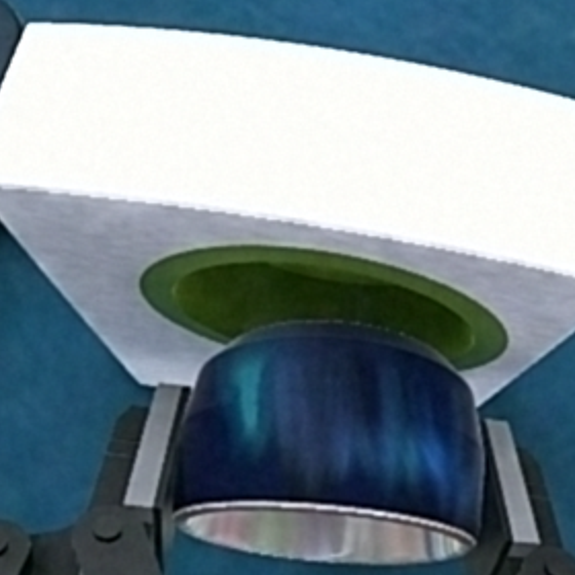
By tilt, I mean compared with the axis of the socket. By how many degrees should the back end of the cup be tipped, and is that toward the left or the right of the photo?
4°, toward the left.

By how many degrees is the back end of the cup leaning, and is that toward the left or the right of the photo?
4°, toward the right.

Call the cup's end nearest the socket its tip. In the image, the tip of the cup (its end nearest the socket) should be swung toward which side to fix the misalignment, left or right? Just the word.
right

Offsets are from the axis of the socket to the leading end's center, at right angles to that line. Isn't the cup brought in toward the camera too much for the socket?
No

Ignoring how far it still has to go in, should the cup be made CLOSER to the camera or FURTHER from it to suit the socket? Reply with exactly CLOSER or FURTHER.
CLOSER

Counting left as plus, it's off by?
-5.0 mm

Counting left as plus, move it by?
5.0 mm

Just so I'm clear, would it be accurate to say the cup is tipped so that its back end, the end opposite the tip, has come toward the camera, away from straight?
Yes

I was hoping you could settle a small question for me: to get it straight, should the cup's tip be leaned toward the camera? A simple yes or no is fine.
Yes

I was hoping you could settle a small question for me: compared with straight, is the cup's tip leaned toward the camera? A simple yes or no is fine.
No
